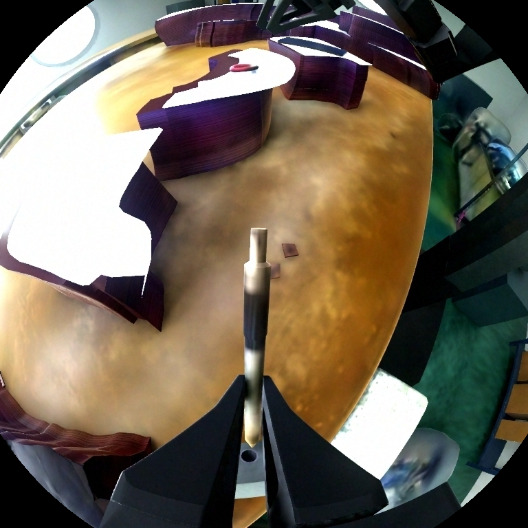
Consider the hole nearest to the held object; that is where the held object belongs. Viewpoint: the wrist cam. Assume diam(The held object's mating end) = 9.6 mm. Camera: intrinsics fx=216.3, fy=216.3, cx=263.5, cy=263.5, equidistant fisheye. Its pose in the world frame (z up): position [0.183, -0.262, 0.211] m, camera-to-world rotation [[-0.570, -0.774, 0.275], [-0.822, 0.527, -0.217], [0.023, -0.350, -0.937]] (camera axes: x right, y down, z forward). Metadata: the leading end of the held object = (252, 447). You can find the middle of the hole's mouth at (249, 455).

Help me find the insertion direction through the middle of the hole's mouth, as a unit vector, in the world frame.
[-0.68, 0.49, -0.55]

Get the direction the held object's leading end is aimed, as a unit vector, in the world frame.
[-0.67, 0.50, -0.55]

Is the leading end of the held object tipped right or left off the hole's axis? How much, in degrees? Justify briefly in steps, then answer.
Leading end at (252, 447)
50 mm back along its center line: (253, 404)
If it were straight, that would be at (252, 404)
The difference has a component of 1.2 px right
At about 1.91 px/mm, that's 1.2 / 1.91 = 0.6 mm
Its back end leans asin(0.6 / 50) = 1° that way, so its leading end points left
Final answer: 1 degree left

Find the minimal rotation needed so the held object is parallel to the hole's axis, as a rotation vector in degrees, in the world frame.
[0, 0, 1]

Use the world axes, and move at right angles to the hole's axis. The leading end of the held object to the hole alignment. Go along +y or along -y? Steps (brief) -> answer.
Move right ≈ -2.2 mm, along [-0.57, -0.82, -0.04]
Move to the far side ≈ -6.1 mm, along [0.47, -0.28, -0.83]
y: -2.2 × -0.82 + -6.1 × -0.28 = 3.5 mm
Final answer: +y

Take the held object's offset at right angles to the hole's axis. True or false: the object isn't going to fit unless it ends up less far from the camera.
True

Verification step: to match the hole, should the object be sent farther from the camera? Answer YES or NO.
NO

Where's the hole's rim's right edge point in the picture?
(256, 455)

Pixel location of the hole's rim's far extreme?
(248, 449)

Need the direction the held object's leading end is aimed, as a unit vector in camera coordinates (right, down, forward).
[-0.04, 0.97, 0.22]

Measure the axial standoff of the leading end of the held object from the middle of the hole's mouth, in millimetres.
2.5

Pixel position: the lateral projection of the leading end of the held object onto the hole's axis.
(248, 454)

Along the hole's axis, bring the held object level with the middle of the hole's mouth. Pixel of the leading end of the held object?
(252, 448)
